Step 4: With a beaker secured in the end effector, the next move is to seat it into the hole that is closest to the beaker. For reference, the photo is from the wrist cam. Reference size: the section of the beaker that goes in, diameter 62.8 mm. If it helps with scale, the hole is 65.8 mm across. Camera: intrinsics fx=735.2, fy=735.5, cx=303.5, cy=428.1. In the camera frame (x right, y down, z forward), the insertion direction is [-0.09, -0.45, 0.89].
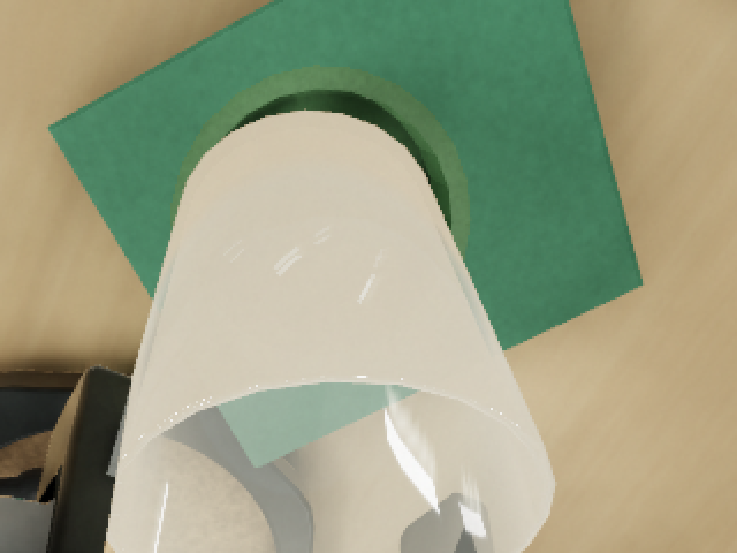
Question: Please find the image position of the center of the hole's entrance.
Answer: [322, 233]
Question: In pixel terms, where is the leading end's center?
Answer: [306, 233]
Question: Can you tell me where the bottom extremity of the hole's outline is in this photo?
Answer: [321, 355]
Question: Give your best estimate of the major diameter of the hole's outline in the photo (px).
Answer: 269
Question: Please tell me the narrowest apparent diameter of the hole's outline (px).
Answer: 258
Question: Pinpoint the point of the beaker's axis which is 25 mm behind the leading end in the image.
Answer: [311, 304]
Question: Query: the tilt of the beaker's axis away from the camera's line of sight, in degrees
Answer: 36
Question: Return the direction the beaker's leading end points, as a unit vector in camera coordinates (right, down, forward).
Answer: [-0.04, -0.77, 0.63]
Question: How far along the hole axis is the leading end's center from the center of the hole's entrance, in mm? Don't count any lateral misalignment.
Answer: Unclear when looking along the axis: probably 8 to 28 mm. A side view would settle it.
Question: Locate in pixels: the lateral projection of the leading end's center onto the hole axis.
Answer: [329, 244]
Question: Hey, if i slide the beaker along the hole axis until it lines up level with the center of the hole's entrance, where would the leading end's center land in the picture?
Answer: [301, 222]
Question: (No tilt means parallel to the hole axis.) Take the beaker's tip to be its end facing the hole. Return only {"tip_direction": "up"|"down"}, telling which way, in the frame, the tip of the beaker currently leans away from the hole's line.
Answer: {"tip_direction": "up"}
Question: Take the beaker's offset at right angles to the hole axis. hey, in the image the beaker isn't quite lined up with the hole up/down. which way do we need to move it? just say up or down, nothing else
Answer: down
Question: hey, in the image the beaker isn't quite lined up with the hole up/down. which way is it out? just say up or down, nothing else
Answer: up
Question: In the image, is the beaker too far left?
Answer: Yes
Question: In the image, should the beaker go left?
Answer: No
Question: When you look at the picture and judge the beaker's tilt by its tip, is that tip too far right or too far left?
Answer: The tip is too far right.
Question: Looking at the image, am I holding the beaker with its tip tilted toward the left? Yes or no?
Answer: No
